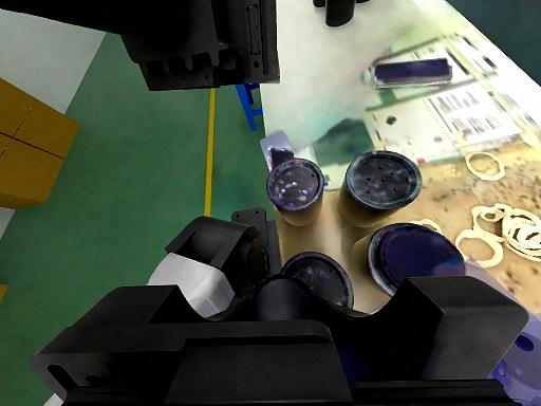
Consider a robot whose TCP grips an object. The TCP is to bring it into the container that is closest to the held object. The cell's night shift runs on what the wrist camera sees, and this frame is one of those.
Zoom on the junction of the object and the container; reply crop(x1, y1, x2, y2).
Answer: crop(170, 216, 360, 406)
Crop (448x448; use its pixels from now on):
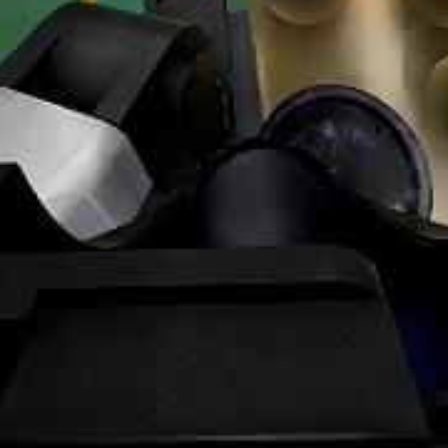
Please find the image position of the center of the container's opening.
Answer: (336, 175)
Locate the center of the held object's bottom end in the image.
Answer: (266, 217)
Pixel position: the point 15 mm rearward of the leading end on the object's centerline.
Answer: (267, 227)
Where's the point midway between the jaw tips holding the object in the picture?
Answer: (261, 201)
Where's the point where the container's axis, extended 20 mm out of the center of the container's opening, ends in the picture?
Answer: (335, 184)
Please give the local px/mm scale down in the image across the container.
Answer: 2.8
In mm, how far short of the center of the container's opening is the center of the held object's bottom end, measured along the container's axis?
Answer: Can't tell exactly when looking along the axis: roughly 6 to 25 mm. A side view would settle it.
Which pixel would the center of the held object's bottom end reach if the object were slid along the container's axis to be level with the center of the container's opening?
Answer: (270, 211)
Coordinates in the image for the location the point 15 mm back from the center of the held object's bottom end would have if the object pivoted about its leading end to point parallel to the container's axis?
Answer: (258, 228)
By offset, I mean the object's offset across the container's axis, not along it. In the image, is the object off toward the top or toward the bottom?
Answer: Bottom
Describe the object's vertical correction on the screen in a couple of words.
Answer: Move it up
